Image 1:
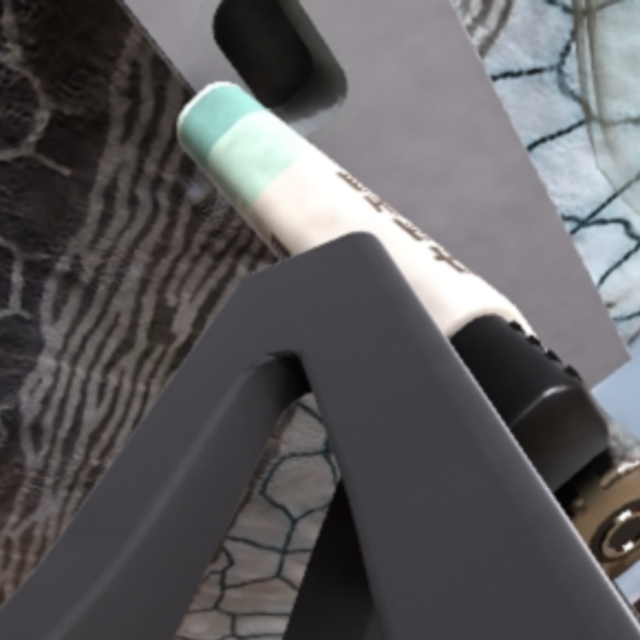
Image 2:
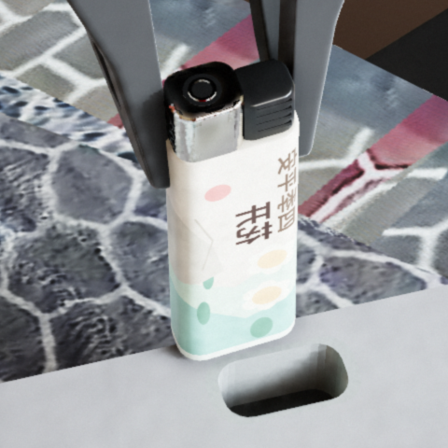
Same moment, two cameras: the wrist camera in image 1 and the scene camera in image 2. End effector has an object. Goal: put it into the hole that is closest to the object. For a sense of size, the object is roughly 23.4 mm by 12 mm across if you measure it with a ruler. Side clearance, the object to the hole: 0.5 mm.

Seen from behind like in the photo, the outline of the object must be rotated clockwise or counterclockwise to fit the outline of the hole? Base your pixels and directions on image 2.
clockwise
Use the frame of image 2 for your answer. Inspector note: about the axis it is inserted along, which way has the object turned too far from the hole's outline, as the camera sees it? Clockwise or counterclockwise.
counterclockwise
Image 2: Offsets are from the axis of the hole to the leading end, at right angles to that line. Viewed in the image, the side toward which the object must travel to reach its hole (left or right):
Right
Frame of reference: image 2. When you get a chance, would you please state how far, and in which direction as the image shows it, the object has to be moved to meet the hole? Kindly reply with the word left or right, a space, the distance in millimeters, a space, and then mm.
right 10 mm
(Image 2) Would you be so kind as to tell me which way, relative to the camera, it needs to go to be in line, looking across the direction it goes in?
Toward the camera
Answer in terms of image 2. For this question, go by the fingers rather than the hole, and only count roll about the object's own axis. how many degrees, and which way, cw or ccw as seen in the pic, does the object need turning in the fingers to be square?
3° cw
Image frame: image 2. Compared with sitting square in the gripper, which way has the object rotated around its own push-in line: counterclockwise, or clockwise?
It has rotated counterclockwise, by 3 degrees.
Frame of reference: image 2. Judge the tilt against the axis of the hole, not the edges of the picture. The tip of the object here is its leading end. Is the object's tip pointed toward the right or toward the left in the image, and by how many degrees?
Toward the right, 2°
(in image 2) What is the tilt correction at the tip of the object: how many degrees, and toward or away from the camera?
3° toward the camera
